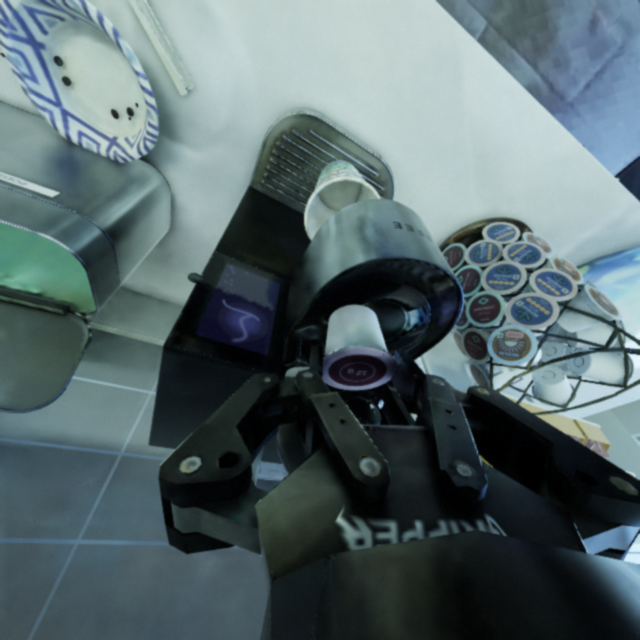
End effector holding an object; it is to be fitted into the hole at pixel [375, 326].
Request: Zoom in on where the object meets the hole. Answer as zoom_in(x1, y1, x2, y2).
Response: zoom_in(300, 240, 520, 460)
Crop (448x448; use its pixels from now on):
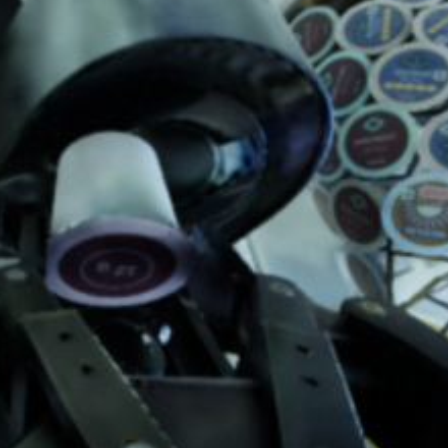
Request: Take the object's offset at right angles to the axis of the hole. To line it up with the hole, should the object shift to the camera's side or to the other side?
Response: the other side
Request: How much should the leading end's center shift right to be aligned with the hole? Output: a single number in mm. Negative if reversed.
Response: 17
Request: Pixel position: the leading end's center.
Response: (107, 166)
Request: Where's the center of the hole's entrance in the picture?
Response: (154, 176)
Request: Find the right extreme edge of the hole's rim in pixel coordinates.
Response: (225, 165)
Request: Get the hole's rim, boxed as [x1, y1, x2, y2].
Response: [85, 125, 225, 218]
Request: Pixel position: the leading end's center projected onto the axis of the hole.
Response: (155, 183)
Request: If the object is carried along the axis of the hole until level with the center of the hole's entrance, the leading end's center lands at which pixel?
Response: (106, 159)
